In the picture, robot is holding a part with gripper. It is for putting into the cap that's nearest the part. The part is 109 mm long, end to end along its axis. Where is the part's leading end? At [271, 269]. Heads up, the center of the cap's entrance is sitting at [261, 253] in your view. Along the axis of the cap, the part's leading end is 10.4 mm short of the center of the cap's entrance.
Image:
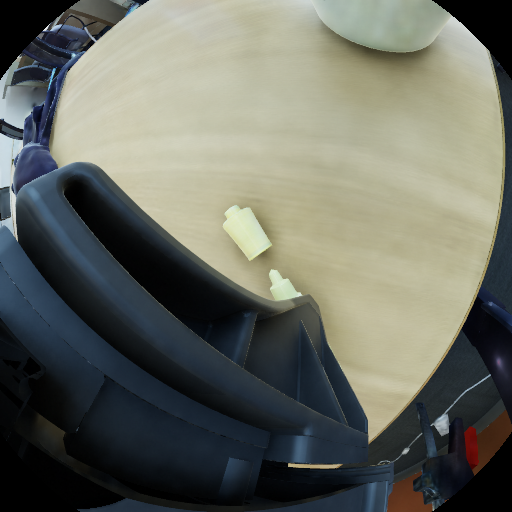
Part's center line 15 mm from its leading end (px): [284, 293]
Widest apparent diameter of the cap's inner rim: 23 px
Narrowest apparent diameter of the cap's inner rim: 0 px
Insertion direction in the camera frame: [-0.57, -0.82, 0.01]
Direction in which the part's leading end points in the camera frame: [-0.49, -0.87, 0.03]
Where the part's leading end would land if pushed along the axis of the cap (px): [260, 253]

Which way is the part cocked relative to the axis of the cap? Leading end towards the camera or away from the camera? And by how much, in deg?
Away, 1°

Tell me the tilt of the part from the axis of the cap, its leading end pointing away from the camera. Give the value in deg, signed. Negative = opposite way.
+1

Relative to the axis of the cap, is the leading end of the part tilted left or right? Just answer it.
Right

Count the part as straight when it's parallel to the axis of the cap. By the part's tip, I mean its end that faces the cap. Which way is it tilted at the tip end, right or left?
right
